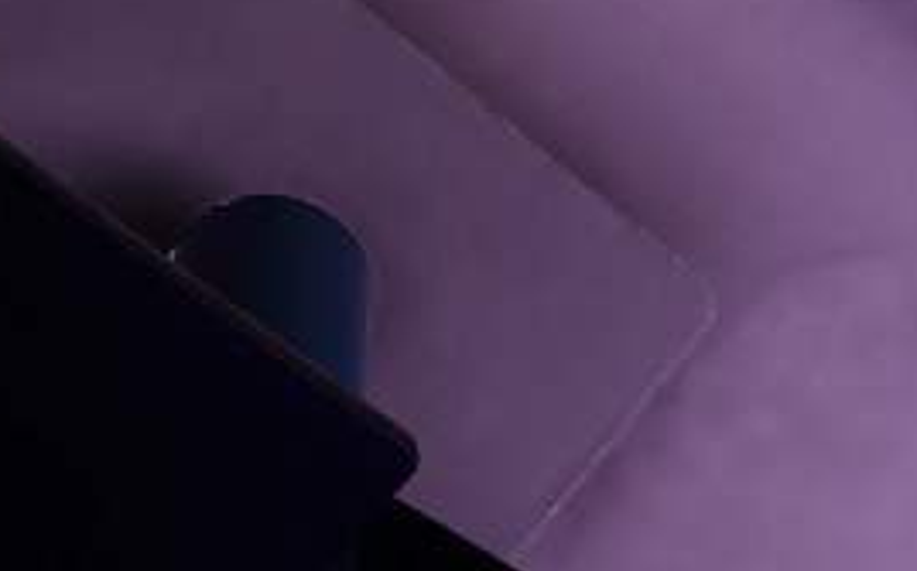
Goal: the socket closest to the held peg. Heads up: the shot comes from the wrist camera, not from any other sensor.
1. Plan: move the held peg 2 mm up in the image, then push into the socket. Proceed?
No. That move goes the wrong way. Tilt the held peg's tail end 3° right and 25° up in the image, pivoting on its leading end. Shift the held peg 2 mm down in the image. Then slide it straight in.
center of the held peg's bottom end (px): (270, 282)
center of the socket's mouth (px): (264, 298)
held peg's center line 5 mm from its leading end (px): (266, 312)
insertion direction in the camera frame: [0.04, -0.06, 1.00]
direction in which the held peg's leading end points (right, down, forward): [0.10, -0.48, 0.87]
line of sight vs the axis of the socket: 3°
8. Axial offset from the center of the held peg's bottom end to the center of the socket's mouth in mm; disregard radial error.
Unclear from nearly end-on: roughly 0 to 18 mm. A side view would settle it.
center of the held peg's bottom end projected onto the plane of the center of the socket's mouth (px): (269, 277)
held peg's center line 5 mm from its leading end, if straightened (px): (270, 285)
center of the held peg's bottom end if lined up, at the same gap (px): (264, 305)
